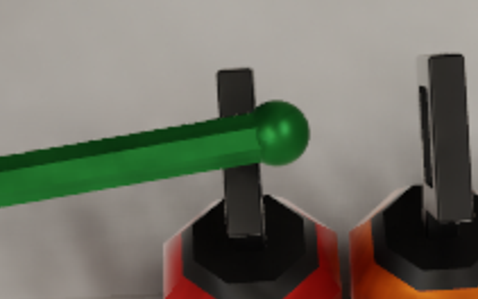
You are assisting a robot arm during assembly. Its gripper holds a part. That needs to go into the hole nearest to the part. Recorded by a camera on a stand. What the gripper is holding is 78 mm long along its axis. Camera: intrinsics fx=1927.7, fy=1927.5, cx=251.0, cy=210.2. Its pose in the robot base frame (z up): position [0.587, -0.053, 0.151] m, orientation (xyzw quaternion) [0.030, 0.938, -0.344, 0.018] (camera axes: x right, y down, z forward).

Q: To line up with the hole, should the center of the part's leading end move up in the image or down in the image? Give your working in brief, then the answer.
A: Leading end at (309, 127), hole at (426, 136)
Gap along the axis ≈ 10.0 mm
Pushed straight in, it lands at (433, 119)
Its miss has a component of 16.6 px up in the image
Scale that way ≈ 12.11 px/mm
Offset = 16.6 / 12.11 = 1.4 mm
Answer: down
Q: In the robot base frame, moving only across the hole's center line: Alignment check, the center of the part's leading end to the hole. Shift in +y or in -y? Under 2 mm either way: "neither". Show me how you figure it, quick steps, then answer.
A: Move down in the image ≈ 1.4 mm, along [0.00, 0.74, -0.67]
Move away from the camera ≈ 8.0 mm, along [0.00, -0.67, -0.74]
y: 1.4 × 0.74 + 8.0 × -0.67 = -4.3 mm
Answer: -y
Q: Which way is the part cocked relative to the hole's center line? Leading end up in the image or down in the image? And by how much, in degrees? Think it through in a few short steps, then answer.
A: Leading end at (309, 127)
20 mm back along its center line: (63, 170)
If it were straight, that would be at (62, 144)
The difference has a component of 25.9 px down in the image
At about 12.46 px/mm, that's 25.9 / 12.46 = 2.1 mm
Its rear end leans asin(2.1 / 20) = 6° that way, so its leading end points up in the image
Answer: 6° up
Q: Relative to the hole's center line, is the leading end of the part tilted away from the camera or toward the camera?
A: away
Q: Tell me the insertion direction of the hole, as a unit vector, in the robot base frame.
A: [-1.00, 0.00, 0.00]
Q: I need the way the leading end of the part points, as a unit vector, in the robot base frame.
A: [-0.99, -0.13, 0.01]
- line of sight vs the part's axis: 84°
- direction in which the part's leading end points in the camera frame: [0.98, -0.17, 0.07]
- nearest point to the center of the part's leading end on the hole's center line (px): (308, 144)
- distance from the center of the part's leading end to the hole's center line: 8.1 mm
